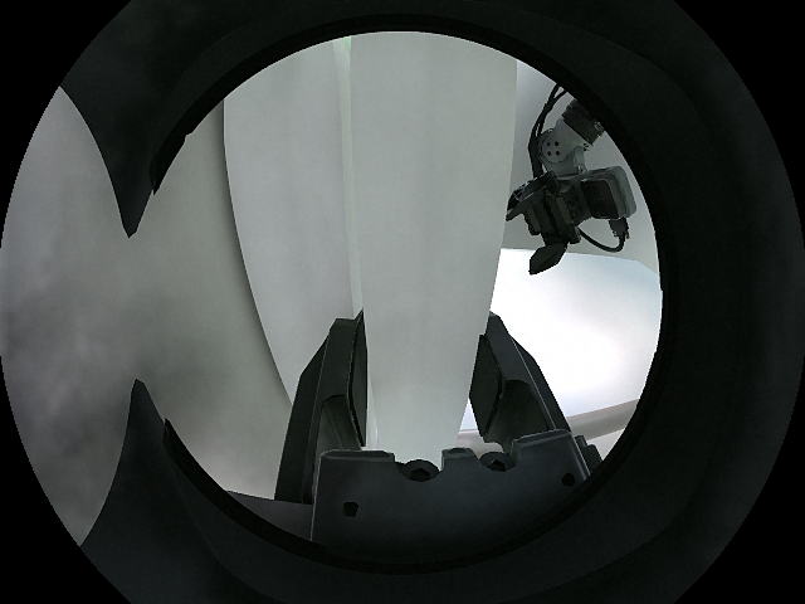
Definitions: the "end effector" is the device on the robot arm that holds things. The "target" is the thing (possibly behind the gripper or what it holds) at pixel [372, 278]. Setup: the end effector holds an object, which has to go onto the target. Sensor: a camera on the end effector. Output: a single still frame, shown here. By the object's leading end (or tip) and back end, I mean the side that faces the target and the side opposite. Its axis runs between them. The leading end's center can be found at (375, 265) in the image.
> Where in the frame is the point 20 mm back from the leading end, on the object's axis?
(416, 264)
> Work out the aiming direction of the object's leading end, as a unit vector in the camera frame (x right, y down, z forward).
[-1.00, 0.02, -0.04]
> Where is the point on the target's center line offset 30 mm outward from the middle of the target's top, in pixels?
(425, 278)
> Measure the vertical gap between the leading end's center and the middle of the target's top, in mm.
3.2
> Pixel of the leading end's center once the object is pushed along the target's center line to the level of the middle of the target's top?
(368, 265)
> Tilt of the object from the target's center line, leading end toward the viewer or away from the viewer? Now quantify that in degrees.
0 degrees
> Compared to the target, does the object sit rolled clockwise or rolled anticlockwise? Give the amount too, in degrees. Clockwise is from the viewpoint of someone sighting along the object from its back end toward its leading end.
1 degree anticlockwise
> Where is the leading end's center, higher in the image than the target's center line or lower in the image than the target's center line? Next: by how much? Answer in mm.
6.8 mm higher
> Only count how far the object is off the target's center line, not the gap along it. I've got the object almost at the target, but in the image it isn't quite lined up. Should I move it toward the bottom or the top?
bottom
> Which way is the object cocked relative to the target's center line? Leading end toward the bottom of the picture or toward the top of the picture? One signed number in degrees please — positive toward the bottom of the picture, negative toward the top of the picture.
1
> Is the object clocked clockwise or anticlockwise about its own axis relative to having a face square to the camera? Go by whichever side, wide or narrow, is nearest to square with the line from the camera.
anticlockwise
